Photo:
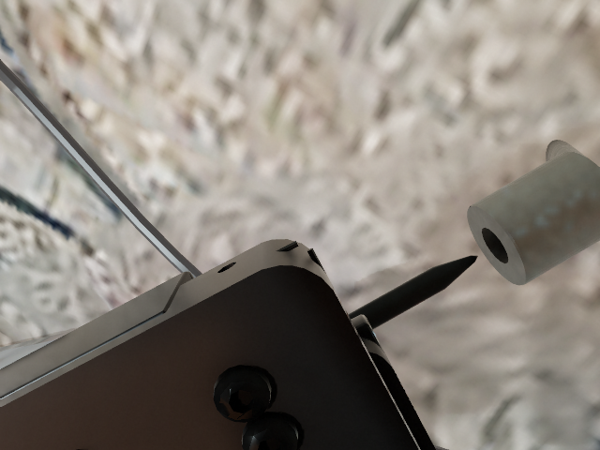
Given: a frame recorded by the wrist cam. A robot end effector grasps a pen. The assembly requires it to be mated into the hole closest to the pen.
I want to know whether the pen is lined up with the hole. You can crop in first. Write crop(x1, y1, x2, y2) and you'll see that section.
crop(380, 200, 530, 350)
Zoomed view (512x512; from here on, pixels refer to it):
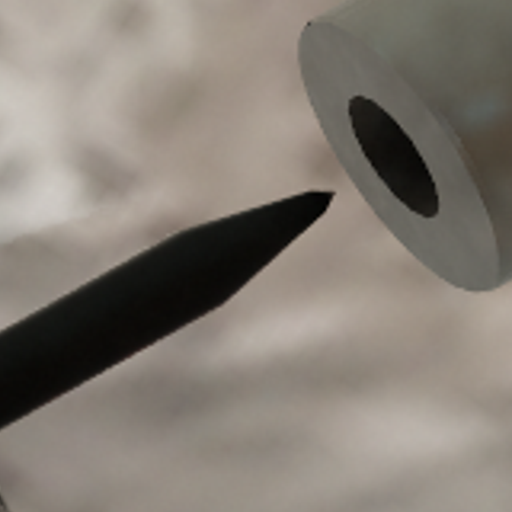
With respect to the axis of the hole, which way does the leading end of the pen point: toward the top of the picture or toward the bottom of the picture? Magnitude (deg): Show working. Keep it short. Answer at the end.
Leading end at (336, 190)
30 mm back along its center line: (41, 356)
If it were straight, that would be at (44, 360)
The difference has a component of 4.7 px toward the top of the picture
At about 11.64 px/mm, that's 4.7 / 11.64 = 0.4 mm
Its back end leans asin(0.4 / 30) = 1° that way, so its leading end points toward the bottom of the picture
Answer: Down, 1°
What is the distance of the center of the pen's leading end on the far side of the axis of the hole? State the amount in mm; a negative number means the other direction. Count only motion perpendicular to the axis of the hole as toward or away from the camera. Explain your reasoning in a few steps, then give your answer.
Leading end at (336, 190), hole at (392, 156)
Gap along the axis ≈ 4.9 mm
Pushed straight in, it lands at (383, 163)
Its miss has a component of 11.2 px to the far side
Scale that way ≈ 3.77 px/mm
Offset = 11.2 / 3.77 = 3.0 mm
Answer: 3.0
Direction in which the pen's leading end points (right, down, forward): [0.87, -0.48, 0.03]
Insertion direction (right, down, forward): [0.87, -0.50, 0.03]
